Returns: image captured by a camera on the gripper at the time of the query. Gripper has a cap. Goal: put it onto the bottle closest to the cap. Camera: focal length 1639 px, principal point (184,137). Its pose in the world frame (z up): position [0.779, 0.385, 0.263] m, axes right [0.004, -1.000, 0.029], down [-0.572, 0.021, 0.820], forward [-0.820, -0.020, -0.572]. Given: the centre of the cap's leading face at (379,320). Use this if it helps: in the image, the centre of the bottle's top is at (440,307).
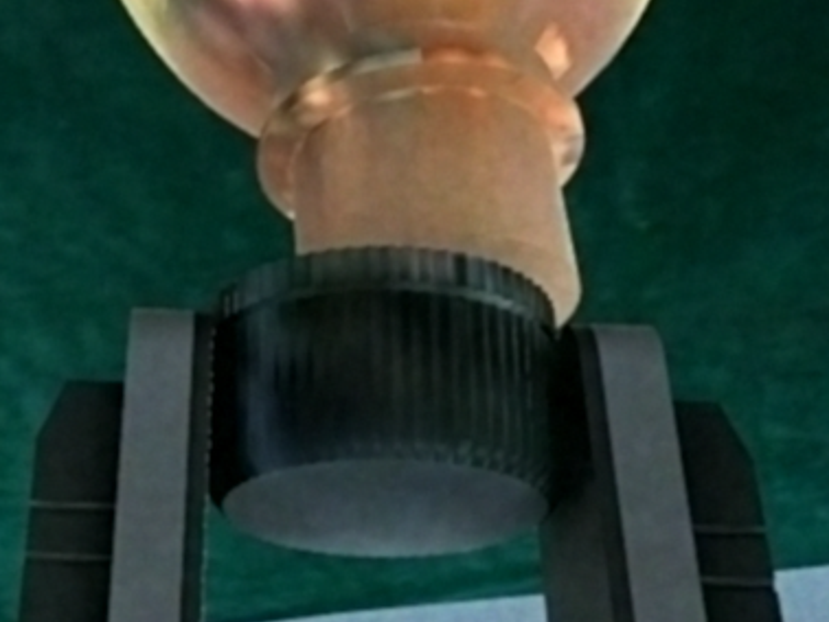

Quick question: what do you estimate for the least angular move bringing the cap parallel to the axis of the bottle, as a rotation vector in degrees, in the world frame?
[4, 5, 0]
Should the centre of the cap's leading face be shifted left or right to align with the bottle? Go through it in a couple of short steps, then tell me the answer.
Leading end at (379,320), bottle at (440,307)
Gap along the axis ≈ 2.6 mm
Pushed straight on, it lands at (376,294)
Its miss has a component of 62.0 px left
Scale that way ≈ 11.38 px/mm
Offset = 62.0 / 11.38 = 5.4 mm
Answer: right
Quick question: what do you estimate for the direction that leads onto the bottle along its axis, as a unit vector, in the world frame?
[0.00, 0.00, -1.00]
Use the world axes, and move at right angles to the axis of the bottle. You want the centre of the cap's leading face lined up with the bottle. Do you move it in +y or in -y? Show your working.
Move right ≈ 5.4 mm, along [0.17, -0.98, 0.00]
Move away from the camera ≈ 3.6 mm, along [-0.98, -0.17, 0.00]
y: 5.4 × -0.98 + 3.6 × -0.17 = -5.9 mm
Answer: -y
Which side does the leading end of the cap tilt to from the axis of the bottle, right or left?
right
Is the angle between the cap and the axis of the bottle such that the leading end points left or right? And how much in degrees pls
right, 4°
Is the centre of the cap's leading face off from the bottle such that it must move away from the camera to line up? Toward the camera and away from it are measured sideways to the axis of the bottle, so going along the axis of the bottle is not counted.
yes
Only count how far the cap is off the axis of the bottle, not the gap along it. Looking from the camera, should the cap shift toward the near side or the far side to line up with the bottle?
Far side
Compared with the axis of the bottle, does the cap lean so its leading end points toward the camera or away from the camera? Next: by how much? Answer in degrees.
toward, 4°
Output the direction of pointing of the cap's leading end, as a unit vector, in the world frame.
[0.09, -0.06, -0.99]
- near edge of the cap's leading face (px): (365,245)
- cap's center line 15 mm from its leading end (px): (383,488)
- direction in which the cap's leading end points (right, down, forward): [0.04, -0.87, 0.50]
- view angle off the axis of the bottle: 62°
